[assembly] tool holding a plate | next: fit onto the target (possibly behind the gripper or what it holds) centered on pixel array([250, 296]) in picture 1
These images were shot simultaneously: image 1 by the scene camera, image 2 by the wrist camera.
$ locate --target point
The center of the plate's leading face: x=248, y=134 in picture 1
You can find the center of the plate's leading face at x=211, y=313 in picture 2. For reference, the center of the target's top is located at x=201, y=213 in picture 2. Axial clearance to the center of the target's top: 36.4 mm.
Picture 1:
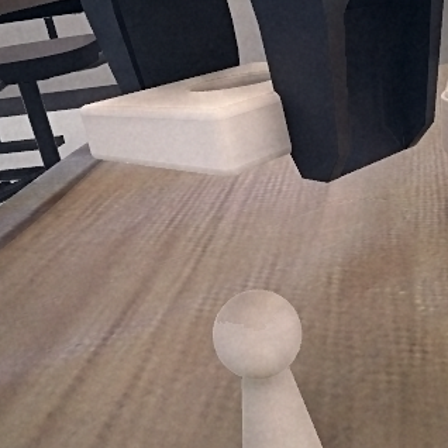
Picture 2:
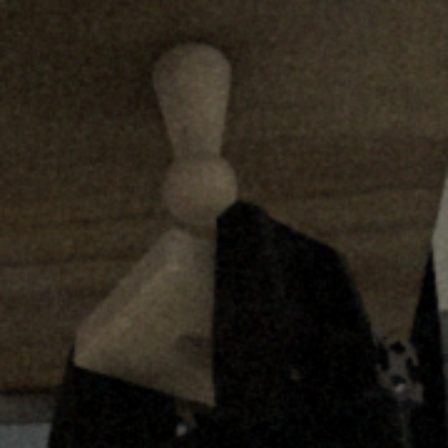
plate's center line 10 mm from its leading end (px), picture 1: x=238, y=82
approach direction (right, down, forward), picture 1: [0.14, 0.90, 0.42]
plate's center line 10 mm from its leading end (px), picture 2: x=210, y=352
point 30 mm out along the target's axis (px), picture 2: x=208, y=307
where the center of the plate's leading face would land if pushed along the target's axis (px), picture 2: x=202, y=195
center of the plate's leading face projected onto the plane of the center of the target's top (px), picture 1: x=278, y=296

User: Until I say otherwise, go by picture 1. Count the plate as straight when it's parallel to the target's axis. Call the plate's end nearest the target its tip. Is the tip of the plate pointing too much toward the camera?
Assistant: Yes

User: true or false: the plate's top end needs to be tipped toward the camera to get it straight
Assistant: true

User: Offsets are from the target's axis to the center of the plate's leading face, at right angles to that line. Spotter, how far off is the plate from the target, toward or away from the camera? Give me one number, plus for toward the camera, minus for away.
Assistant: +2.5 mm

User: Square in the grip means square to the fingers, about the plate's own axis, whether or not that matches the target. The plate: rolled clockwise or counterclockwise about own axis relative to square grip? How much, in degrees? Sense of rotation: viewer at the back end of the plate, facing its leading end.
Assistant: counterclockwise, 6°
